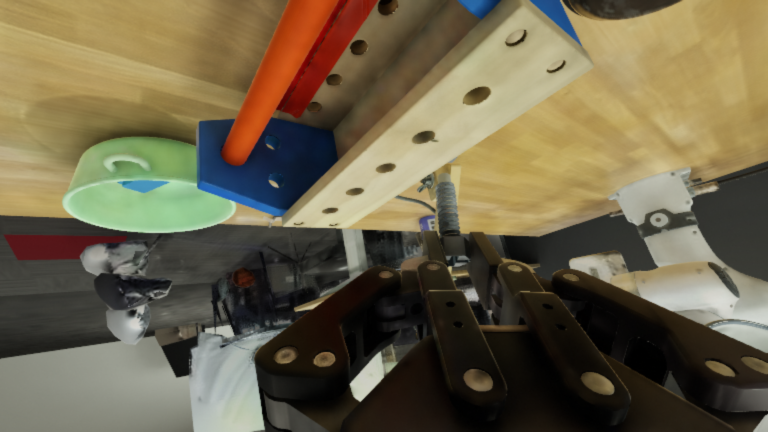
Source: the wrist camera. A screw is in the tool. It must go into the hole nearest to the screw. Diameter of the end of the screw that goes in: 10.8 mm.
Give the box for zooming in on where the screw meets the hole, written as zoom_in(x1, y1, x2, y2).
zoom_in(370, 80, 560, 270)
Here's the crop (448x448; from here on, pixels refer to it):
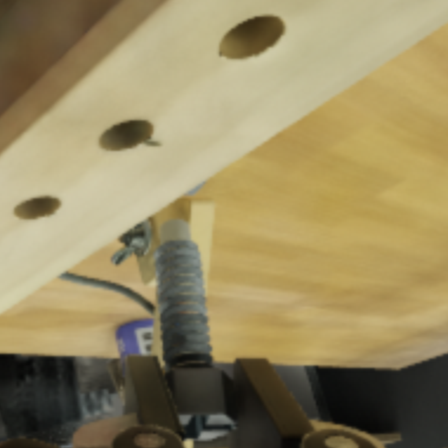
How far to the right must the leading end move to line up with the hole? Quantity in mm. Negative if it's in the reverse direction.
-5.6
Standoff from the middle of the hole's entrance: 28.5 mm
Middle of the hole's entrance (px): (126, 136)
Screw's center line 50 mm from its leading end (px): (194, 422)
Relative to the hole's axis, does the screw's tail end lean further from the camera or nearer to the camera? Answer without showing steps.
Nearer
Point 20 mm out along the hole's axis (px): (144, 205)
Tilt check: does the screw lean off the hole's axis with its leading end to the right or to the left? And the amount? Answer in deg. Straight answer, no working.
Right, 8 degrees
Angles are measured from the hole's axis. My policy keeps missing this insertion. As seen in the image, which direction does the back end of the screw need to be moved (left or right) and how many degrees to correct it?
Right, 8 degrees
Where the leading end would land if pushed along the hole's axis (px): (146, 126)
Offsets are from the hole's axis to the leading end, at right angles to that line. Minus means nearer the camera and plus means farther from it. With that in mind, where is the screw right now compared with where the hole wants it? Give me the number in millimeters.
-1.9 mm
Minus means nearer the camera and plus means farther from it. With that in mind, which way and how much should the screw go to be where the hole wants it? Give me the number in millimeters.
+1.9 mm
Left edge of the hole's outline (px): (99, 144)
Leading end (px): (174, 226)
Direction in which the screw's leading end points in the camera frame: [0.00, -0.89, 0.45]
